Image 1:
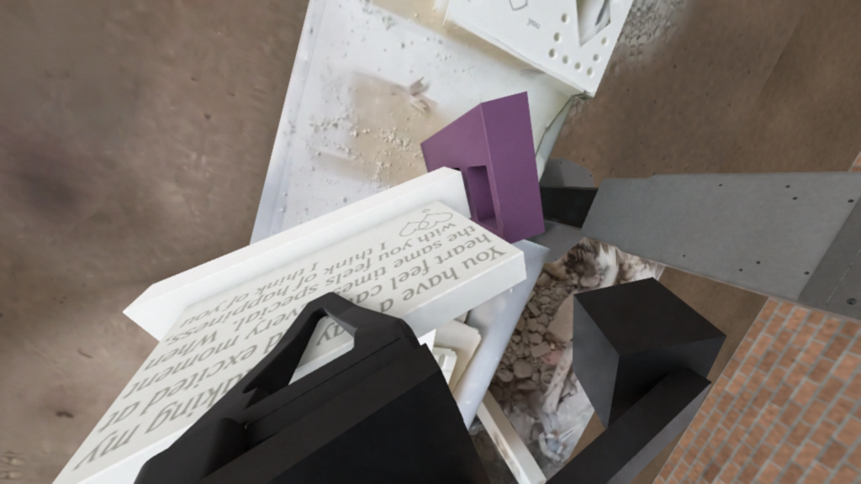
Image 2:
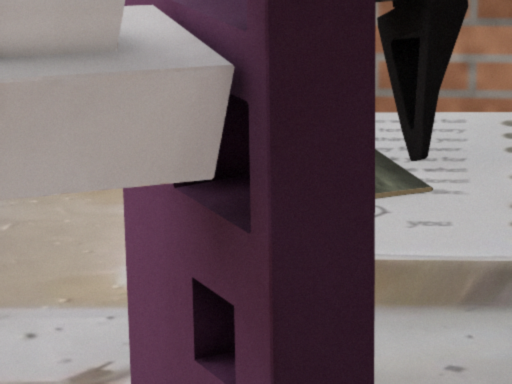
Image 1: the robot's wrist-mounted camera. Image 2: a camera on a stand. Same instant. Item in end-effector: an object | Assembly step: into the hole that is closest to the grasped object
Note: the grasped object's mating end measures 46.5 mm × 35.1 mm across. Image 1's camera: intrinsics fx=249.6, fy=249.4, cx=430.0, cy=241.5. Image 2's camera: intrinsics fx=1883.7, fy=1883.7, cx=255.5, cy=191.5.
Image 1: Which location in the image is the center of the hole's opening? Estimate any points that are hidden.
(458, 192)

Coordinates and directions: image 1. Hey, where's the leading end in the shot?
(457, 191)

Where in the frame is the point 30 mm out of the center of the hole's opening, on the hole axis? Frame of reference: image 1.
(431, 200)

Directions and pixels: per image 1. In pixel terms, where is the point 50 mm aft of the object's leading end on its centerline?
(411, 211)

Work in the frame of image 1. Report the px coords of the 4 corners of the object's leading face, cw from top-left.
(444, 166), (461, 171), (471, 217), (455, 208)

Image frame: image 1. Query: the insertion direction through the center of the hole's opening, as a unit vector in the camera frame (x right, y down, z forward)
[0.94, -0.31, 0.14]

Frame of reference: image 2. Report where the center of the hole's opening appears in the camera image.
(209, 146)

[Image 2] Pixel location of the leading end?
(183, 90)

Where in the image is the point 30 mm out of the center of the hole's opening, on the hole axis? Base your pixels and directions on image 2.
(114, 163)

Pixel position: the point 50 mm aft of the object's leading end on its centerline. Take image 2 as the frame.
(27, 101)

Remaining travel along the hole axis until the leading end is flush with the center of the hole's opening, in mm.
5.8 mm

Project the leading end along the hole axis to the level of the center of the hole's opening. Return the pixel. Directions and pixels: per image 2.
(202, 87)

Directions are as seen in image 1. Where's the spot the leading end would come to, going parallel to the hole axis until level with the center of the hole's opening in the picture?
(463, 189)

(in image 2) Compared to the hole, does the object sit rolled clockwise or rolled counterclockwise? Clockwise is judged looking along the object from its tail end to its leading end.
Clockwise

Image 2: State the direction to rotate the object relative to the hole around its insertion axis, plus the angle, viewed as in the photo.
counterclockwise, 11°

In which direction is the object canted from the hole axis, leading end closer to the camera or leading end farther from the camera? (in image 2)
Farther

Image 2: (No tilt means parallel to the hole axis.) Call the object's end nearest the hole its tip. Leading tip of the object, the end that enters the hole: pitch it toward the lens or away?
Toward the lens

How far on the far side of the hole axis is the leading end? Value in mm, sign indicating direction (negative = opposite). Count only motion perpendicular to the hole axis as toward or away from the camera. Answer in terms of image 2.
-1.8

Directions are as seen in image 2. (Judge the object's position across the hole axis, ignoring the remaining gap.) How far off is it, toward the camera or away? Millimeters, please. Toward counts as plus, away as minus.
+1.8 mm

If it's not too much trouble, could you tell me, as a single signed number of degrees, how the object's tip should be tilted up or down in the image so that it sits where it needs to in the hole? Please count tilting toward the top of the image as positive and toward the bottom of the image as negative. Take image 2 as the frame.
+4°

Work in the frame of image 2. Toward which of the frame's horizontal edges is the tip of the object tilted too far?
Toward the bottom edge

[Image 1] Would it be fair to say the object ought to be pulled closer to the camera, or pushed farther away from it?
pushed

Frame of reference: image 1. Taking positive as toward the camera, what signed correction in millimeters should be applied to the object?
-17.3 mm

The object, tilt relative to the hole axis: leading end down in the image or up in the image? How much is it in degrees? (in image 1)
Up, 6°

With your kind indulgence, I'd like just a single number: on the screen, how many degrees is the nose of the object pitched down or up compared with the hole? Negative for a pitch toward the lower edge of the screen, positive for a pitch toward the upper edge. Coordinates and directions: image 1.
+6°
